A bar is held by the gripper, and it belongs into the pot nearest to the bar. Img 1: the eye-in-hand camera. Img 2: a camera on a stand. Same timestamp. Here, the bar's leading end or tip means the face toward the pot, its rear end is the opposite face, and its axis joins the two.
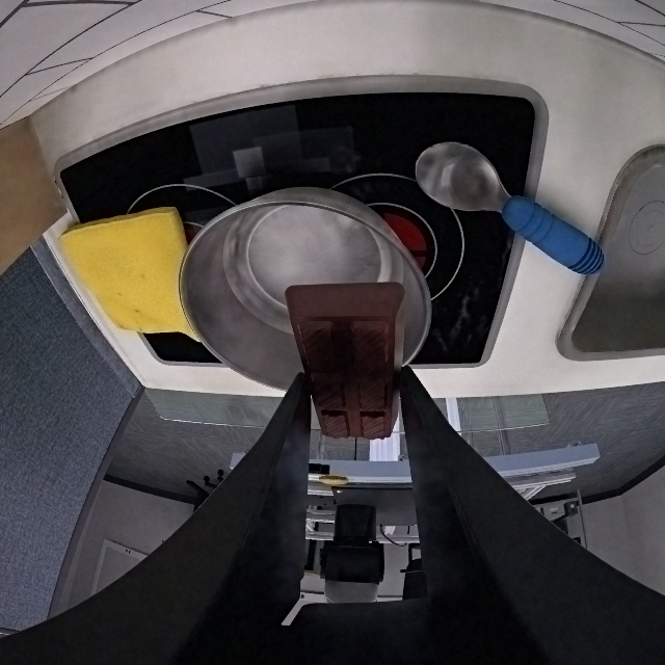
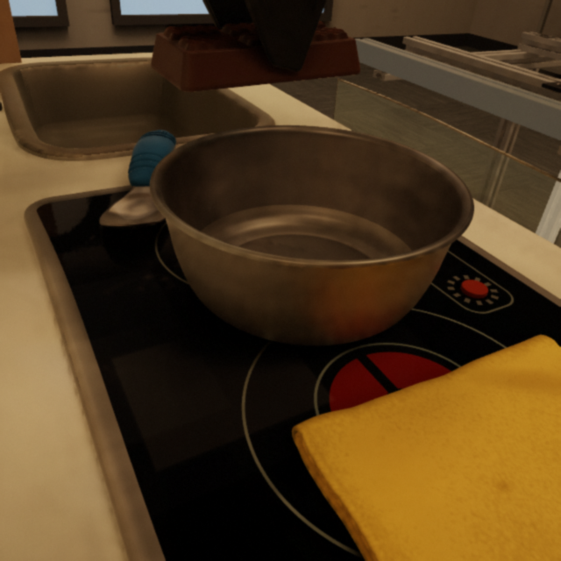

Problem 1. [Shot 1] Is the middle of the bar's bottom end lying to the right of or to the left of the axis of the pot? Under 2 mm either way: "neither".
Right
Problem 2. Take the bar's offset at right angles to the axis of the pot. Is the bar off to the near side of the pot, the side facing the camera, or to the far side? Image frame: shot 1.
near
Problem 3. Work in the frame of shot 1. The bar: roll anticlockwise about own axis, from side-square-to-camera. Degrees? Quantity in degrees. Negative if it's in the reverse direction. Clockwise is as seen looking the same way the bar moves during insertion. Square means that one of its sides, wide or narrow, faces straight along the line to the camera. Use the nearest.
+7
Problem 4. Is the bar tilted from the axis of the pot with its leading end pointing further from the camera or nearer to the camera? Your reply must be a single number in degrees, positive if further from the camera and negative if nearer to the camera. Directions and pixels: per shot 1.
+1
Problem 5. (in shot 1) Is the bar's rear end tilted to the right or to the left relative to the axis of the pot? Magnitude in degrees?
0 deg
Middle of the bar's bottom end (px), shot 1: (352, 364)
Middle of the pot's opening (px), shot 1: (300, 322)
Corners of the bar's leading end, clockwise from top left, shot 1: (283, 284), (405, 280), (398, 415), (318, 415)
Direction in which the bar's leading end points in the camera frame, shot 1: [0.09, -0.71, 0.70]
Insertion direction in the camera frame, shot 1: [0.09, -0.72, 0.69]
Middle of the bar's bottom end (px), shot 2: (257, 70)
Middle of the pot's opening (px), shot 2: (312, 177)
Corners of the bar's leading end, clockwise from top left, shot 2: (148, 66), (313, 53), (363, 74), (183, 93)
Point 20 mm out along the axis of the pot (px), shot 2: (317, 125)
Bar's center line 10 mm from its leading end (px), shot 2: (258, 41)
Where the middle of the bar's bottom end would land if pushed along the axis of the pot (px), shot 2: (254, 156)
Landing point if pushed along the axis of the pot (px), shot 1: (356, 301)
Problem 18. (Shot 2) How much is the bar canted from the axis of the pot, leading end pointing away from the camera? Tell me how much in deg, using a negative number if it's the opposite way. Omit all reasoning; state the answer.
+1
